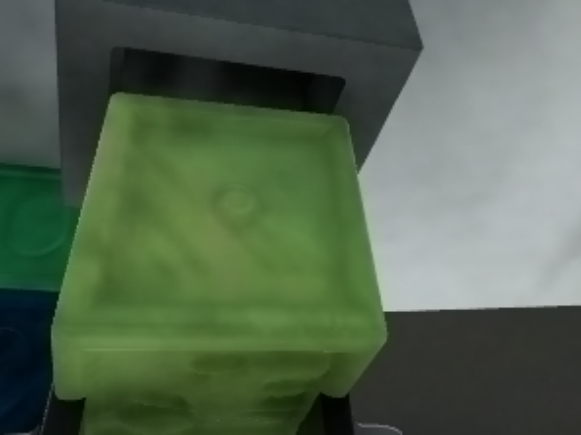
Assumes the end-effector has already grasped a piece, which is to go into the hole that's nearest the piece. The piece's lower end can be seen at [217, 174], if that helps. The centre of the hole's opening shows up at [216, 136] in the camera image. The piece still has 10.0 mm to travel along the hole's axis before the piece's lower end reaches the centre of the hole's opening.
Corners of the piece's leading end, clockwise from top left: [110, 86], [348, 113], [296, 238], [104, 226]
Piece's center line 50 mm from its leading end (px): [208, 383]
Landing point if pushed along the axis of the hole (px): [219, 143]
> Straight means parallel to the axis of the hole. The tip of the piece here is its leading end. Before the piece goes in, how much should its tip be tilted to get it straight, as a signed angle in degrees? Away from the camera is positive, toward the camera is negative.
-2°
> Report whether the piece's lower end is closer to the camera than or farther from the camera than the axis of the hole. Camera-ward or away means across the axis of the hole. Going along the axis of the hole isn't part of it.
Farther
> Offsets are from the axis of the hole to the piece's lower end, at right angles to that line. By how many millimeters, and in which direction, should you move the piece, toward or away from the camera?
3 mm toward the camera
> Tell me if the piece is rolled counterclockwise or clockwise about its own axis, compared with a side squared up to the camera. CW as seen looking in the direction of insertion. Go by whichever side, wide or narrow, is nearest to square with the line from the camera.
Clockwise
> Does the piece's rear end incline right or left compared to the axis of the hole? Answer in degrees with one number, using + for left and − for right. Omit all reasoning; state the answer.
-1
